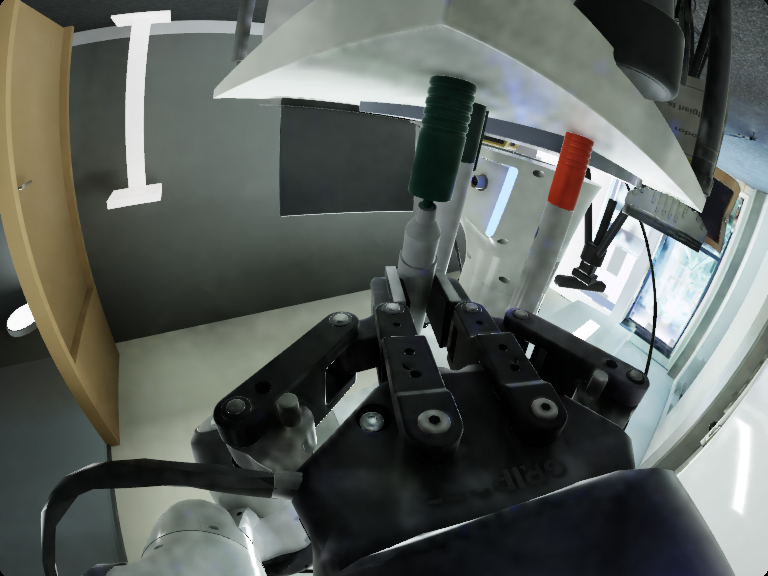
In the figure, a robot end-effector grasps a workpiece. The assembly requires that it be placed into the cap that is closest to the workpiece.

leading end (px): [428, 196]
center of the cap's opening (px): [429, 195]
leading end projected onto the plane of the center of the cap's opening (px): [429, 195]

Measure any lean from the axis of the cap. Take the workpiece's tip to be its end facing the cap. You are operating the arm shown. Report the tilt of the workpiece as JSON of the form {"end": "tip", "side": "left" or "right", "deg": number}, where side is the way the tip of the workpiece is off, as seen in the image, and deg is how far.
{"end": "tip", "side": "left", "deg": 2}

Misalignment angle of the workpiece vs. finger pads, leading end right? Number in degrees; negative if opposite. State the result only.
-1

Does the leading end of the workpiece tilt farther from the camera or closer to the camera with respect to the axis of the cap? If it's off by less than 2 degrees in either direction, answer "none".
closer

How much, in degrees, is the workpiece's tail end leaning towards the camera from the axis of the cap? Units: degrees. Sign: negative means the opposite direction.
-20

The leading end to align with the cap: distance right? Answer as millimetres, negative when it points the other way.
0.1
